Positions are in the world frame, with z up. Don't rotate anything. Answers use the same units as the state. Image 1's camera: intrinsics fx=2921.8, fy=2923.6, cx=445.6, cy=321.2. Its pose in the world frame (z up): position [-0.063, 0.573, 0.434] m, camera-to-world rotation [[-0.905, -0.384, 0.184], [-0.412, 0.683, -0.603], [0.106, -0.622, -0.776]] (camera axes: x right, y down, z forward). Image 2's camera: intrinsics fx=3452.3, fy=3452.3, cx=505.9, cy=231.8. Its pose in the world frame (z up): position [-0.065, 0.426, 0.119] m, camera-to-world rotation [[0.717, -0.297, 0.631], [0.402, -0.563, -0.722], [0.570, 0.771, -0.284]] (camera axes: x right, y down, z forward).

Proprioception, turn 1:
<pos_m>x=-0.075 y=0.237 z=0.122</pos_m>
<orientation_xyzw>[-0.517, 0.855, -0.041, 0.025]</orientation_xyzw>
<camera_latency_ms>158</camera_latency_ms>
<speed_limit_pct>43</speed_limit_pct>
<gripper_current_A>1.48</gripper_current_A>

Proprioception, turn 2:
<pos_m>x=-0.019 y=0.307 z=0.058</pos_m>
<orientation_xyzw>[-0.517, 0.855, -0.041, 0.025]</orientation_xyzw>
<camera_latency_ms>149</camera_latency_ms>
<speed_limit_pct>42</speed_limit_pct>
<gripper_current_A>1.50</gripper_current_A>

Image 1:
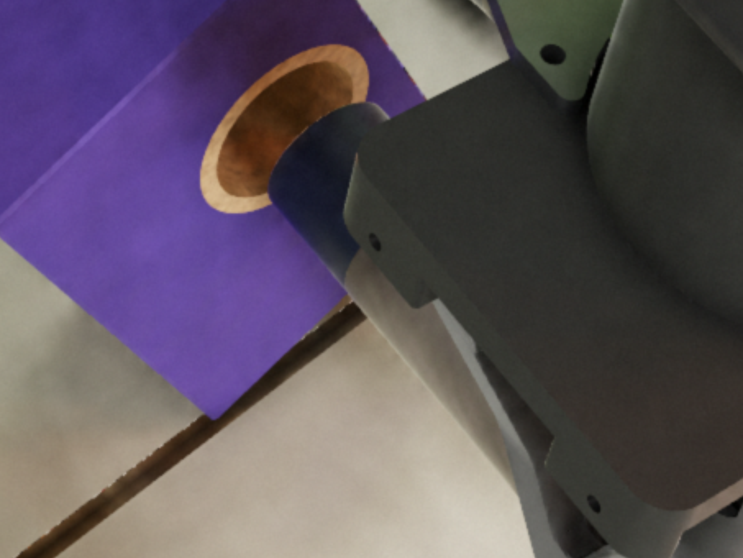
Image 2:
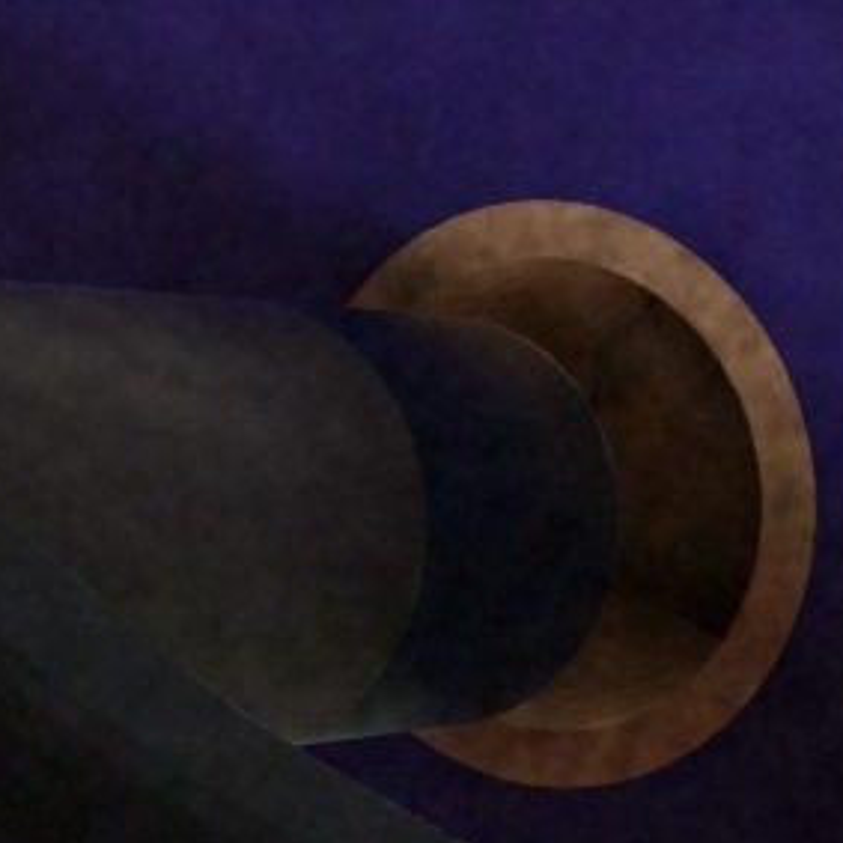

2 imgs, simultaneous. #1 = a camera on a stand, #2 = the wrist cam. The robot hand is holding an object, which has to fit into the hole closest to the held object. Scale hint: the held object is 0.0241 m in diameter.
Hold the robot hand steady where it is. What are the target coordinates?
x=-0.019 y=0.307 z=0.058

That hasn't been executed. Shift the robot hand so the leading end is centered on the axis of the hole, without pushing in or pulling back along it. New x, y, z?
x=-0.018 y=0.310 z=0.059
